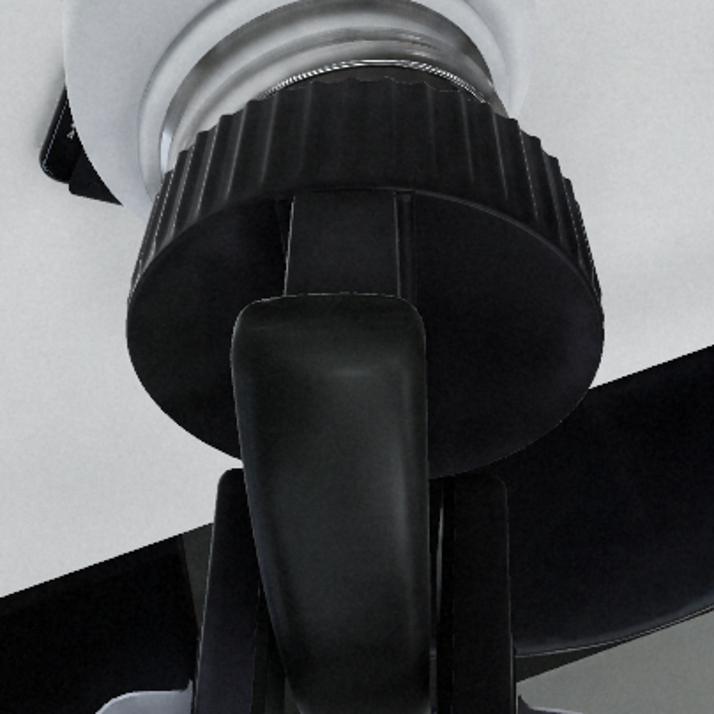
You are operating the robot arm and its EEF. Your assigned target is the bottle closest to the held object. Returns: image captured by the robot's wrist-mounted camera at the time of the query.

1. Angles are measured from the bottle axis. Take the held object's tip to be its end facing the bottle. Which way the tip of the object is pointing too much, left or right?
It points too much to the right.
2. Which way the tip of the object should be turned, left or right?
It should be turned to the left.
